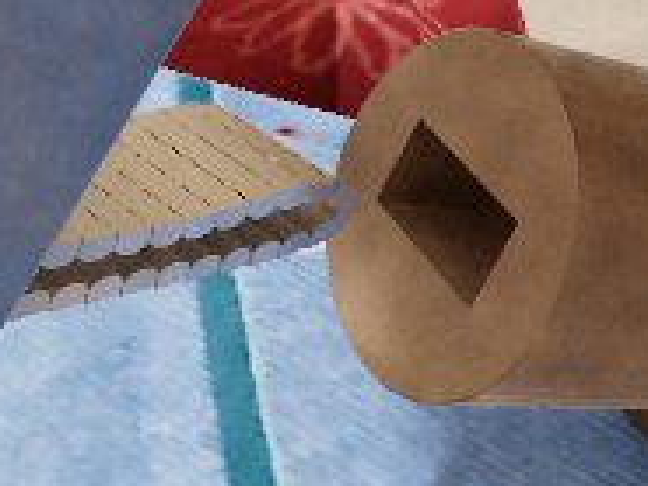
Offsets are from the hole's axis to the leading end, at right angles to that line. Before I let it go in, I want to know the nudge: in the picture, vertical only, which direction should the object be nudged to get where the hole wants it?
Down
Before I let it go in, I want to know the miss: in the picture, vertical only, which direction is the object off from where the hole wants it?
Up
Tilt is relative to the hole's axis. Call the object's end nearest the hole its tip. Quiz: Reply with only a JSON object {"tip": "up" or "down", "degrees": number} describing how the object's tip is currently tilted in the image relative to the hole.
{"tip": "up", "degrees": 12.9}
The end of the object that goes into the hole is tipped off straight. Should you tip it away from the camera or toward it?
toward
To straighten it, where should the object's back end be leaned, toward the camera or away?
It should be leaned away from the camera.
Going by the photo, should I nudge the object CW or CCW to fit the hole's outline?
Nudge it 6.9° CW.
